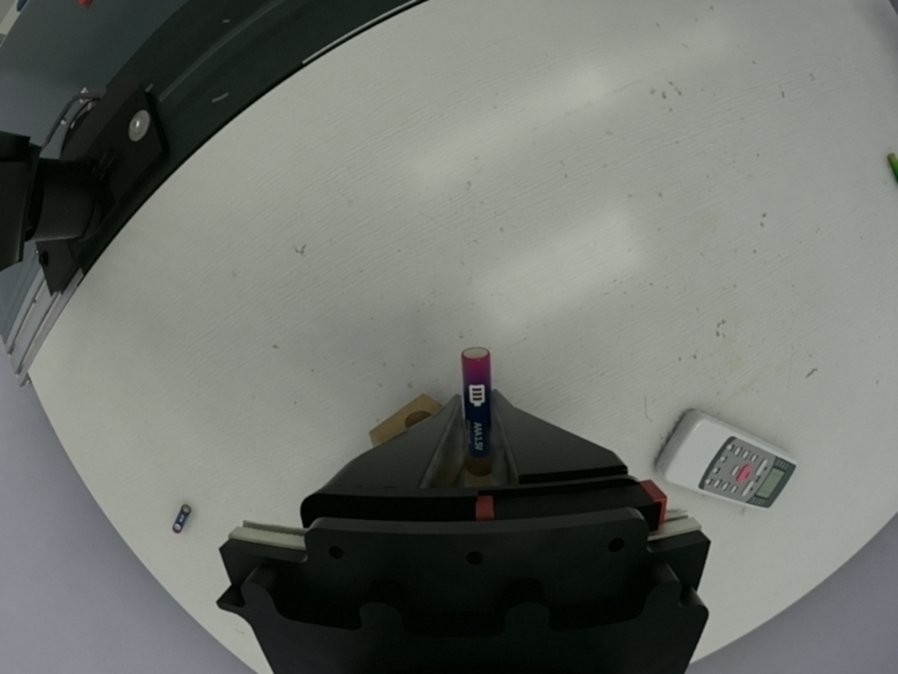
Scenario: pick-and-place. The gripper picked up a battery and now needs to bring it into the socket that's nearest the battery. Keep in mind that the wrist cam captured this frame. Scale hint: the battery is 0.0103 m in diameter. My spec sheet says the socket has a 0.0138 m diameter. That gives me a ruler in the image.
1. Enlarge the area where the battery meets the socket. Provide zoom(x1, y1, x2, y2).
zoom(410, 370, 550, 510)
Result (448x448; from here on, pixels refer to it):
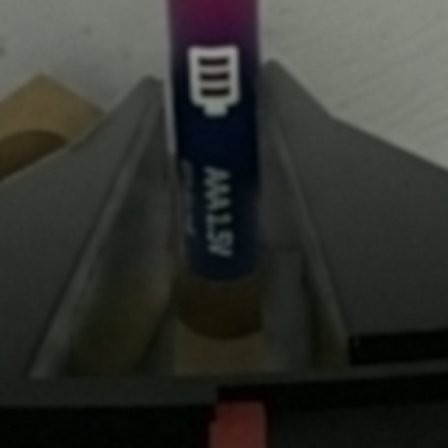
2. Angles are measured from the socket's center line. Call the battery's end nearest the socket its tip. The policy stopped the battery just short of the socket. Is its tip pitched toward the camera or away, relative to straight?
Its tip is pitched toward the camera.
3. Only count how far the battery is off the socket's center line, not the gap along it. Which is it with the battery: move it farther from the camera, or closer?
Move it closer to the camera, 1.7 mm.
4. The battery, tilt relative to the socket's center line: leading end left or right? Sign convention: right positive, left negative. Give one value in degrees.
+1
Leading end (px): (224, 264)
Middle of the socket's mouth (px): (226, 295)
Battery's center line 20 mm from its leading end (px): (218, 133)
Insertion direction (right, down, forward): [0.07, 0.82, 0.56]
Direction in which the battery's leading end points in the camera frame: [0.08, 0.91, 0.41]
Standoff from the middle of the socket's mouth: 4.1 mm
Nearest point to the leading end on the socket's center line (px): (225, 275)
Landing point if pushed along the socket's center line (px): (224, 285)
